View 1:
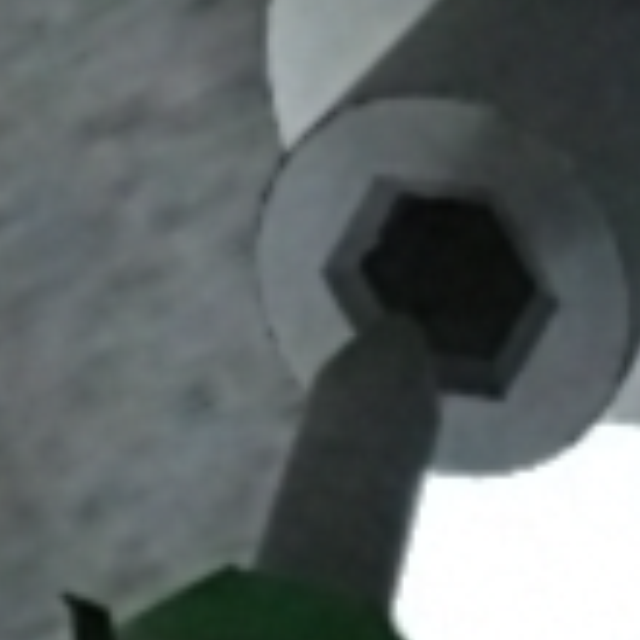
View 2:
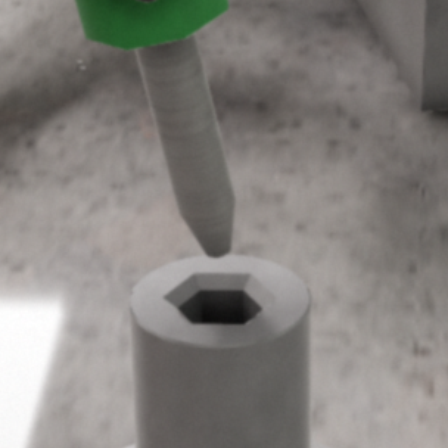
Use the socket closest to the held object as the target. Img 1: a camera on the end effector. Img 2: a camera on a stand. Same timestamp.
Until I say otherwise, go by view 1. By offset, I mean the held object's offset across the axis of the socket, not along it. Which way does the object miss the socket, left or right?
left

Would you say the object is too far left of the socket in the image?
Yes

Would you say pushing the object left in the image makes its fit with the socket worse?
Yes

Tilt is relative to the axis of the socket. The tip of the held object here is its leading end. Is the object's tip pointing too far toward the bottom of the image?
No

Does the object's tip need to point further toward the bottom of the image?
Yes

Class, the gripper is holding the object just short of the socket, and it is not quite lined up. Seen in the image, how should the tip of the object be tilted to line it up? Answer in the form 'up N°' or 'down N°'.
down 7°

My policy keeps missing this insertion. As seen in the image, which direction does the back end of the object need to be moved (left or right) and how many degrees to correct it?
Left, 9 degrees

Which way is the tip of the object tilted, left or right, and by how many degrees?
Left, 9 degrees
